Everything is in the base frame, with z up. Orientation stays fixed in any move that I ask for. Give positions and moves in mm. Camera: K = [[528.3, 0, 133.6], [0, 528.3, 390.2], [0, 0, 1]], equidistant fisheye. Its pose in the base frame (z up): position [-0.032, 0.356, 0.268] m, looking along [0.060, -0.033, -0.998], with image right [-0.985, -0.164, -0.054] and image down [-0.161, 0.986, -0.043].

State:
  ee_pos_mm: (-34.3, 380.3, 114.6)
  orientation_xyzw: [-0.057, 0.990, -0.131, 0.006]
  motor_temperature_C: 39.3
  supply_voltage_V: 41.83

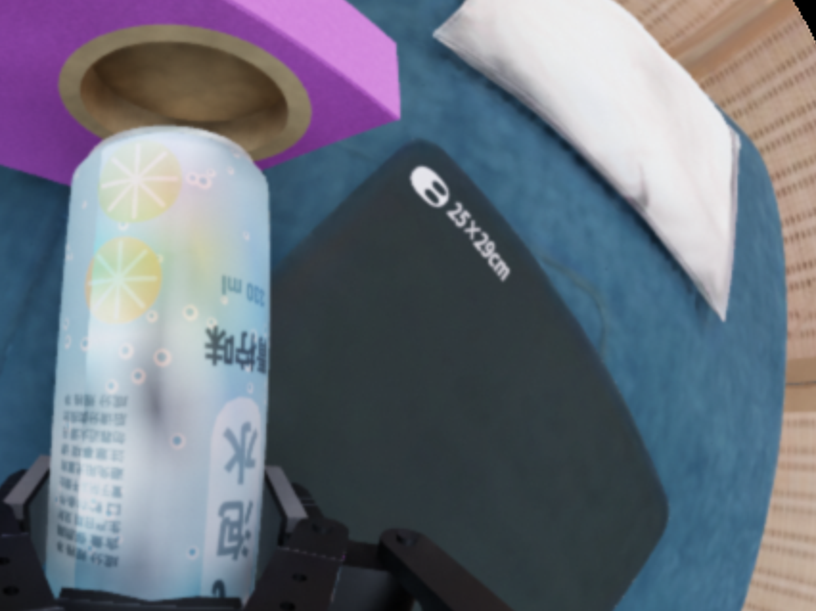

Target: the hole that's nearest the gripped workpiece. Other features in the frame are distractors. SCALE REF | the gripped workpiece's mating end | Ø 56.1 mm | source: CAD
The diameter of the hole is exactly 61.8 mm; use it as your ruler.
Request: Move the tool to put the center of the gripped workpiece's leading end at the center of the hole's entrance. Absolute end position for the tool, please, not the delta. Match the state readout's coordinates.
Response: (-35.3, 361.3, 119.1)
